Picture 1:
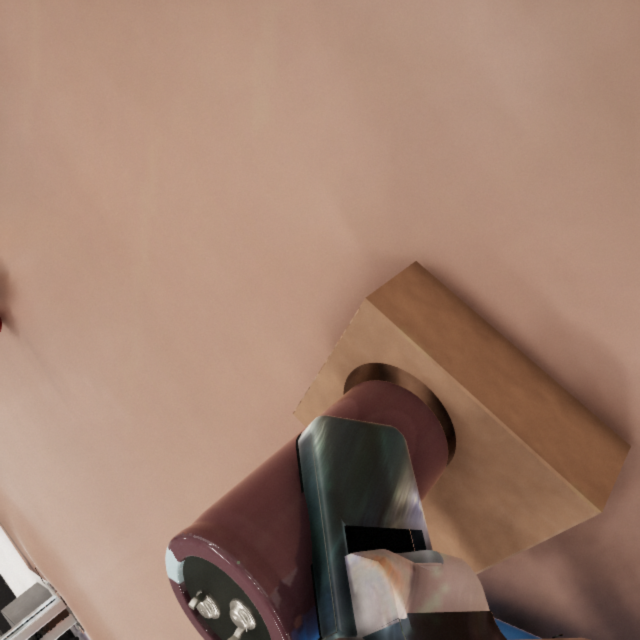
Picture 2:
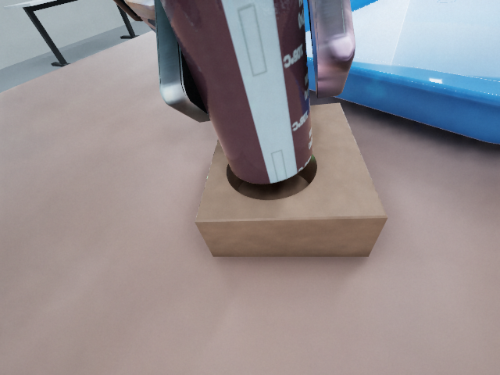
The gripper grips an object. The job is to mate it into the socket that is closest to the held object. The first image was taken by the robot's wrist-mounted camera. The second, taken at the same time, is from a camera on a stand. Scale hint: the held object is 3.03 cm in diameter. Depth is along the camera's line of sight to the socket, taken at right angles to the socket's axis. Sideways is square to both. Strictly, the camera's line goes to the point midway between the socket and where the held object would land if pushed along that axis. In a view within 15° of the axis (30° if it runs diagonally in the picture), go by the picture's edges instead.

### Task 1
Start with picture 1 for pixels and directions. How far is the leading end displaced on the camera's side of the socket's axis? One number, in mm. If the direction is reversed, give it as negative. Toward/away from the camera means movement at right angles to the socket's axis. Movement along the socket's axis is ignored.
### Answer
-0.1

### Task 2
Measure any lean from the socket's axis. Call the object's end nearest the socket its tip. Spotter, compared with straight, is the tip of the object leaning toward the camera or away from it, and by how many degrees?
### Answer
Away from the camera, 6°

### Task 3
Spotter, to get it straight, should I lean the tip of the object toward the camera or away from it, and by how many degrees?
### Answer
Toward the camera, 6°

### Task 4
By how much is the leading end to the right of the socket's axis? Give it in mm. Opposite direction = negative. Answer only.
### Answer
1.7

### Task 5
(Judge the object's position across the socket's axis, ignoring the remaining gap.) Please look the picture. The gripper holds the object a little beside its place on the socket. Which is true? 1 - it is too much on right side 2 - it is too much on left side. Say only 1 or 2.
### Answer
1
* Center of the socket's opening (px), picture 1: (396, 419)
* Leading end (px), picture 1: (393, 432)
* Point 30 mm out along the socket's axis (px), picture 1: (323, 495)
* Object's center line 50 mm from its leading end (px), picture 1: (261, 571)
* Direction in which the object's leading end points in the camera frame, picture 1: [0.58, -0.37, 0.72]
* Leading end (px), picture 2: (270, 155)
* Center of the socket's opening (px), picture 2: (270, 165)
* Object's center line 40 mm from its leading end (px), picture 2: (239, 28)
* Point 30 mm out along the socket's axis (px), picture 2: (262, 84)
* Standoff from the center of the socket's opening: 3.6 mm
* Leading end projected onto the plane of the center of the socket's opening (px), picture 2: (270, 162)
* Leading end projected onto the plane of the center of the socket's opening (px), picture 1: (400, 424)
